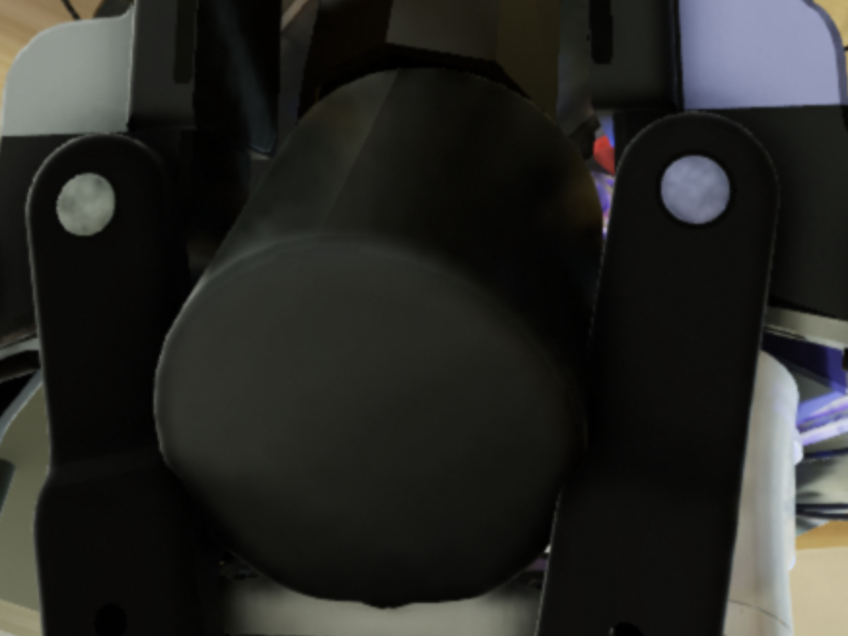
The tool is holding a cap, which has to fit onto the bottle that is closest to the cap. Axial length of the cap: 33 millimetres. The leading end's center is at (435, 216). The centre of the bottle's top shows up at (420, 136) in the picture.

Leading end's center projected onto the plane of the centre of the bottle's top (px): (442, 153)
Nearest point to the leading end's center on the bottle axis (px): (412, 199)

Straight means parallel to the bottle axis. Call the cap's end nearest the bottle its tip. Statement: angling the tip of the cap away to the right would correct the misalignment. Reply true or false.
false

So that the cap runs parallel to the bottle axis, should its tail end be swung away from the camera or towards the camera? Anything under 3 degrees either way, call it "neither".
Away

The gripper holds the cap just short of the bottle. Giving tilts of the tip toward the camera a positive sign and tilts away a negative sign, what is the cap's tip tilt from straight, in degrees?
-23°

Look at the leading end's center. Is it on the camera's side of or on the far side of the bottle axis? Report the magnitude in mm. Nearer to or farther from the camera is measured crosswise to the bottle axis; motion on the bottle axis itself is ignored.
2.1 mm to the far side

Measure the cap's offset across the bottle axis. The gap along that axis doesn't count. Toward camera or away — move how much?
2.1 mm toward the camera.
